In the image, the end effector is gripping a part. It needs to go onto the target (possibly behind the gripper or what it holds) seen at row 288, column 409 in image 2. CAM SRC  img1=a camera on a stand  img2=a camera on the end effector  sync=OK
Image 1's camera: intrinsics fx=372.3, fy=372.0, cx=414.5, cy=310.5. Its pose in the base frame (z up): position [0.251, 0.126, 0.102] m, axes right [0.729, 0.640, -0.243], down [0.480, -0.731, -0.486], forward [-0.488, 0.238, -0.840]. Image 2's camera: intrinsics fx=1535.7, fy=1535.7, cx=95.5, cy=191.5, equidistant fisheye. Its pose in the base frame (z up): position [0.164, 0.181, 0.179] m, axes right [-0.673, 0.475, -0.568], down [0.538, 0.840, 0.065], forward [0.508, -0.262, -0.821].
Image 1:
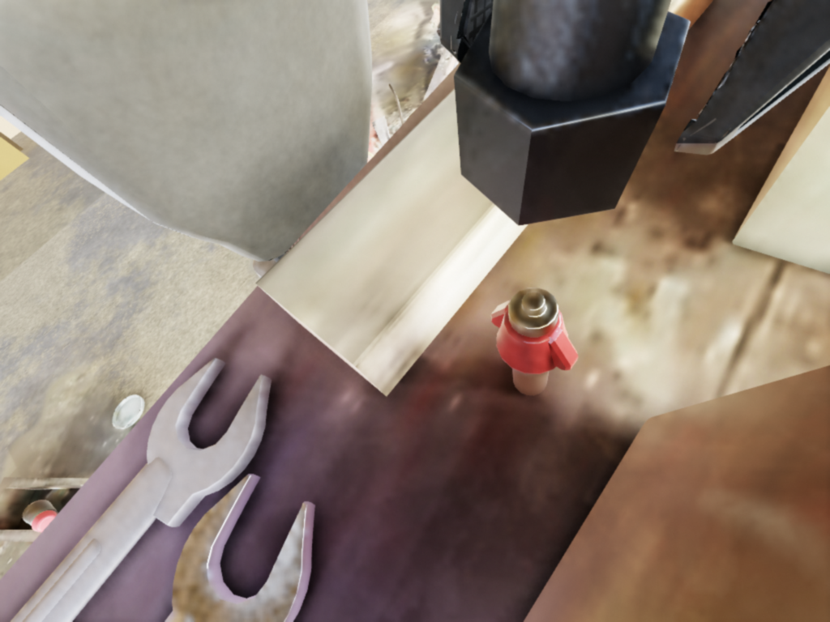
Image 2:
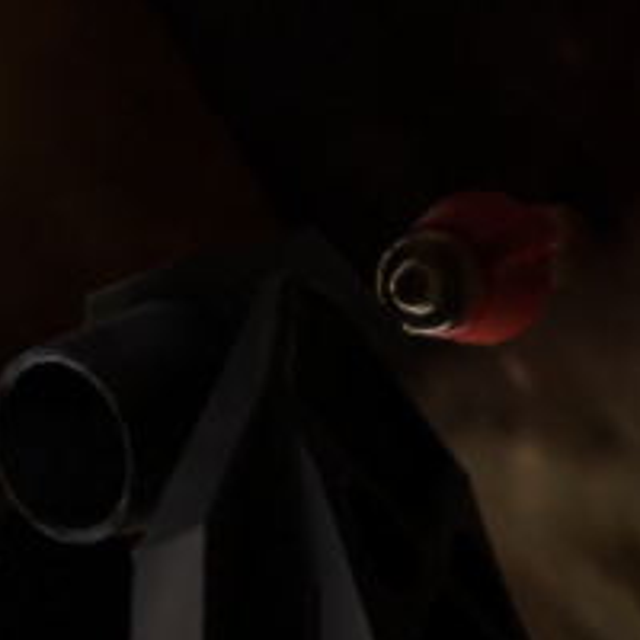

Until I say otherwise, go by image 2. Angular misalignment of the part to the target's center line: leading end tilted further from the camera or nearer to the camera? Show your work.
If it were straight, the part would be seen about 29° from end-on
It's seen about 36° from end-on
Its back end leans 36 - 29 = 7° further from the camera, so its leading end points nearer to the camera
Answer: nearer

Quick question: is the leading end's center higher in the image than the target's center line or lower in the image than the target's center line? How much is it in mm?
lower, 3.5 mm

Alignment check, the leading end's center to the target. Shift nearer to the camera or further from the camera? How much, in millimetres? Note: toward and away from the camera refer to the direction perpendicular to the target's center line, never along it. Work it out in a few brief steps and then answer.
Image 2: leading end at (294, 365), target at (409, 288)
Image 1: leading end at (546, 160), target at (533, 300)
Let g be the gap along the axis, d the offset away from image 2's camera, and s the offset downward in image 2
s ≈ 3.5 mm
In image 2 it looks 11.5 mm out along the axis: 0.41 g + 0.91 d - 0.02 s = 11.5
In image 1 it looks 20.6 mm out along the axis: 0.51 g - 0.6 d + 0.62 s = 20.6
Solving: g = 33.4 mm, d = -2.3 mm
Answer: further, 2.3 mm
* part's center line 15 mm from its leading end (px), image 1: (566, 56)
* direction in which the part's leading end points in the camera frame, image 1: [0.17, 0.40, 0.90]
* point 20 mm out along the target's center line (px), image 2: (327, 314)
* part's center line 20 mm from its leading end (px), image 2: (147, 417)
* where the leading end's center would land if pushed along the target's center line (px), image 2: (438, 314)
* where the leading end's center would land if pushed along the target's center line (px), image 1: (538, 284)
